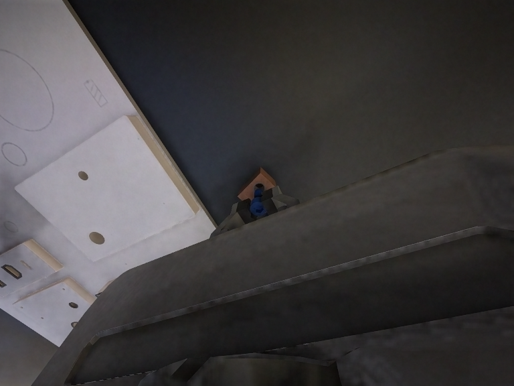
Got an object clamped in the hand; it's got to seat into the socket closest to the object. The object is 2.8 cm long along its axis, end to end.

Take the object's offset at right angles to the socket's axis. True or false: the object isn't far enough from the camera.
False
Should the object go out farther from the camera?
No
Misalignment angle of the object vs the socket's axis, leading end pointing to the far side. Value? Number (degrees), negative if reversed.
-6.2
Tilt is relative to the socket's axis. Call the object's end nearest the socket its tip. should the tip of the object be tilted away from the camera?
yes
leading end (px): (258, 192)
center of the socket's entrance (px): (259, 188)
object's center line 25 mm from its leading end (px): (258, 207)
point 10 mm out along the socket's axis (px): (258, 192)
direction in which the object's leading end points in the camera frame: [0.04, -0.46, 0.89]
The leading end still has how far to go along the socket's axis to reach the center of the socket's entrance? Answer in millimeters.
Hard to tell at this size: probably 0 to 4 mm. A closer look would settle it.
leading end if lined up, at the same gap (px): (259, 189)
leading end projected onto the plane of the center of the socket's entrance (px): (258, 191)
